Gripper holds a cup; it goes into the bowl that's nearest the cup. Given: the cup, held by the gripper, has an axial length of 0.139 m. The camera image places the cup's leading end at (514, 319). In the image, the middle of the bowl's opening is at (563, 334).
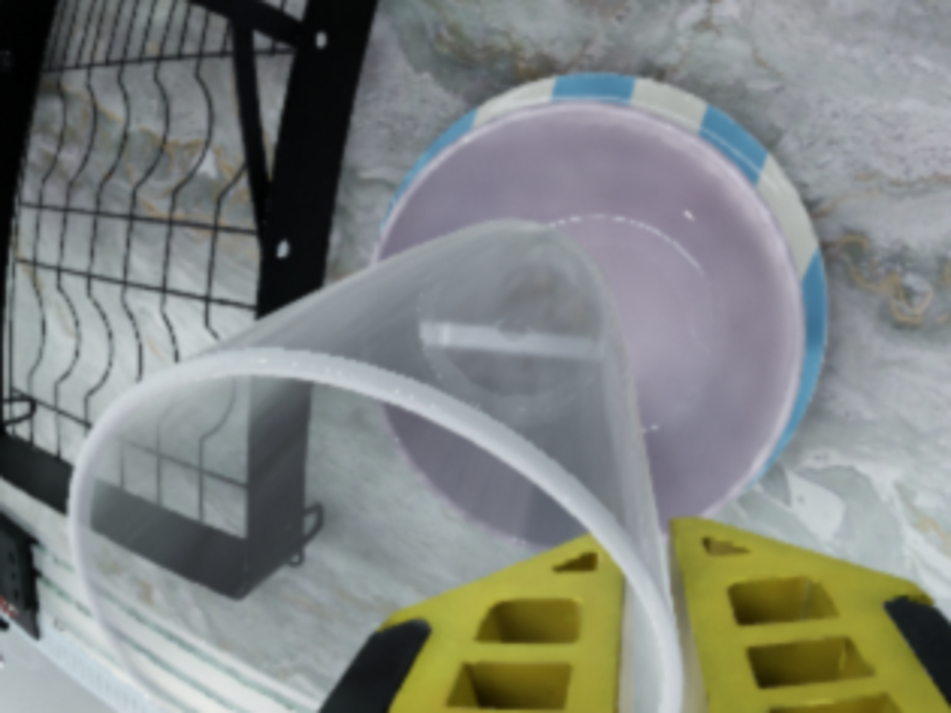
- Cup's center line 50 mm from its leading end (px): (478, 388)
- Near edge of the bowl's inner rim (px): (789, 284)
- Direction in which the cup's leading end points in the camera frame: [0.00, -0.33, 0.94]
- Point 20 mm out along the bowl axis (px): (546, 339)
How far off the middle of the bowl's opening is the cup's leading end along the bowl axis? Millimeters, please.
Hard to tell from this far: roughly 7 to 31 mm. A closer look would settle it.
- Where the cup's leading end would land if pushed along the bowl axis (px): (536, 316)
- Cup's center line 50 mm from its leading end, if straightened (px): (443, 332)
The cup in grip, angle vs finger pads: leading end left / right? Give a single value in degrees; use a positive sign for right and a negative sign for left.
1.3
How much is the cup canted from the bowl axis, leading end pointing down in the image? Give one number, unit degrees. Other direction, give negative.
-16.7
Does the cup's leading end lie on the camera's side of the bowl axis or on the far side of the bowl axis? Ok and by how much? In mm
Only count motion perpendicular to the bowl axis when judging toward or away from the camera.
Far side, 7.6 mm
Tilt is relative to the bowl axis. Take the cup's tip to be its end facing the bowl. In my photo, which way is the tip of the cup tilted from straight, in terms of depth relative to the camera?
Away from the camera
